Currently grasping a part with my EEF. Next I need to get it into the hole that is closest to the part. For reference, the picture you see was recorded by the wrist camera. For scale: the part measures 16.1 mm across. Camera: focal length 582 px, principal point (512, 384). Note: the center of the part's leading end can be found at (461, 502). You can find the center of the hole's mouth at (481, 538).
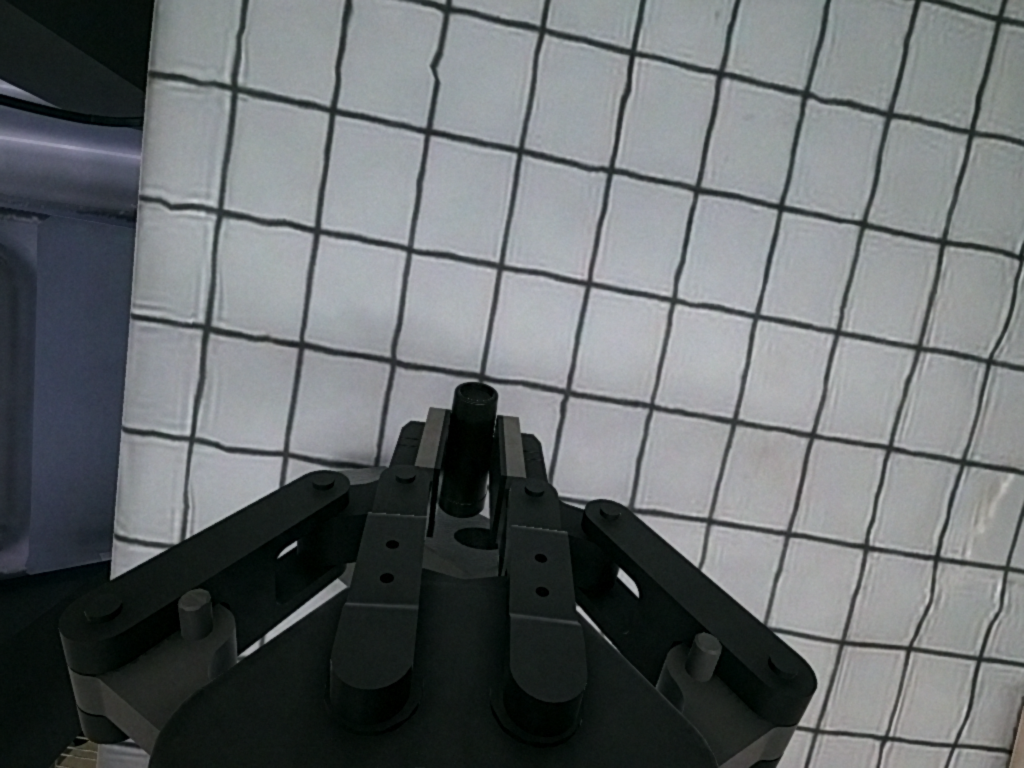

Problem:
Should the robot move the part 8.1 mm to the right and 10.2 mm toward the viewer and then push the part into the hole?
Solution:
No. Tilt the part's back end 21 degrees away from the viewer, pivoting on its leading end. Then make that move, and push it straight in.

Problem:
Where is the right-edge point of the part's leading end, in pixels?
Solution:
(484, 506)

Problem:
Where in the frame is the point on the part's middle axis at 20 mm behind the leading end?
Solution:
(467, 454)

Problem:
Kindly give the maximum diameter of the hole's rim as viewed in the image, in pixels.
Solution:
55

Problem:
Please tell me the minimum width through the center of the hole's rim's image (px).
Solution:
22

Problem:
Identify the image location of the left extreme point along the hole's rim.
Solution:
(453, 534)

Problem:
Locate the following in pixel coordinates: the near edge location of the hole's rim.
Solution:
(480, 549)

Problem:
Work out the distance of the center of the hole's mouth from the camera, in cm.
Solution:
19.6 cm

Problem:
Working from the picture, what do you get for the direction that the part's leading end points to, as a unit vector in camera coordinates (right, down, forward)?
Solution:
[-0.15, 0.87, 0.46]

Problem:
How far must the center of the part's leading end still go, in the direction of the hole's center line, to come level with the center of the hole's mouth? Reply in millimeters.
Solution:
7.4 mm

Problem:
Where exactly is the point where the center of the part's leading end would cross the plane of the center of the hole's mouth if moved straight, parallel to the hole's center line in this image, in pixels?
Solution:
(458, 523)

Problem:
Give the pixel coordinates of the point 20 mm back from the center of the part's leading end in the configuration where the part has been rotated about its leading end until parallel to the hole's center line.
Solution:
(468, 445)
